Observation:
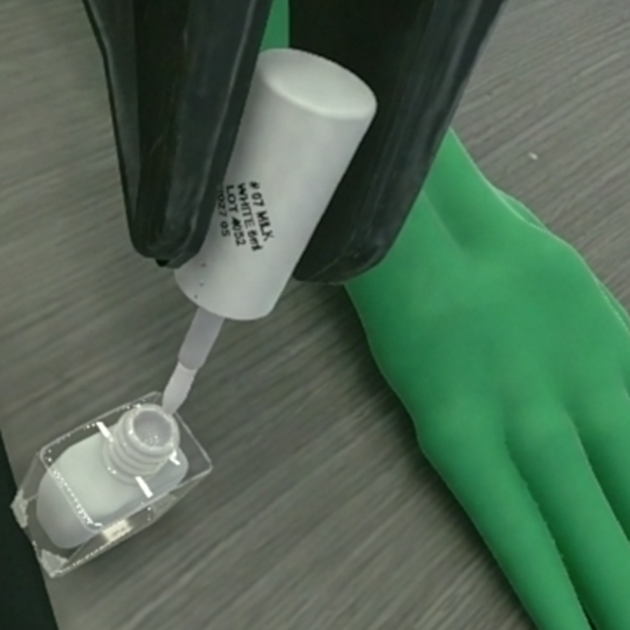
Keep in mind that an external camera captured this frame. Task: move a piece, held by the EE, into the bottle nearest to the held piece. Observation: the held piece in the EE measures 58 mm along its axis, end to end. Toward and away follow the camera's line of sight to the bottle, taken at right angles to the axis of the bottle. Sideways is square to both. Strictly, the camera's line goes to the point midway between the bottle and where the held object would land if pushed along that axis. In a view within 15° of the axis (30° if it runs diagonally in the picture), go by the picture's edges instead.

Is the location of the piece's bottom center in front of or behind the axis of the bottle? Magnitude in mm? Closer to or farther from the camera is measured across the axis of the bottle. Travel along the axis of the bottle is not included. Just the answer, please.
0.1 mm behind
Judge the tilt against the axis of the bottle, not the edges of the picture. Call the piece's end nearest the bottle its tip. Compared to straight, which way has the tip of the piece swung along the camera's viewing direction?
Toward the camera
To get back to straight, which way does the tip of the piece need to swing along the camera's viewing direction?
Away from the camera
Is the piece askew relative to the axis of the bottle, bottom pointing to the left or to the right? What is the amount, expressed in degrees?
10 degrees right
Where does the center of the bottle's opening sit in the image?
(153, 428)
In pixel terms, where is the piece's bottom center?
(167, 410)
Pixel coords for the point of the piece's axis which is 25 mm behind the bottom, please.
(219, 296)
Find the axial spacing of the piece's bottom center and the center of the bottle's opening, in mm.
6.5
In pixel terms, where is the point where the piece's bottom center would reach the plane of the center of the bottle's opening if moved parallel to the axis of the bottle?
(154, 427)
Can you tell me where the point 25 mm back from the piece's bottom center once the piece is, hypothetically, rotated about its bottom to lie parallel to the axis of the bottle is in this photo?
(231, 330)
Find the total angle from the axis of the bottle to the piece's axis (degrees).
15
